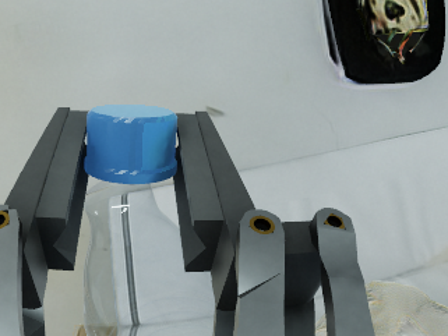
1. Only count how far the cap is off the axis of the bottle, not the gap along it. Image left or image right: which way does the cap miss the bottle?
Image right
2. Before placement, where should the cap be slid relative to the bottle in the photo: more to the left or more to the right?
It should be slid more to the left.
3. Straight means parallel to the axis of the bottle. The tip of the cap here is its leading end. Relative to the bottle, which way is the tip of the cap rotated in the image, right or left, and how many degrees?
Left, 17 degrees
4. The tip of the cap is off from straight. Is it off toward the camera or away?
toward
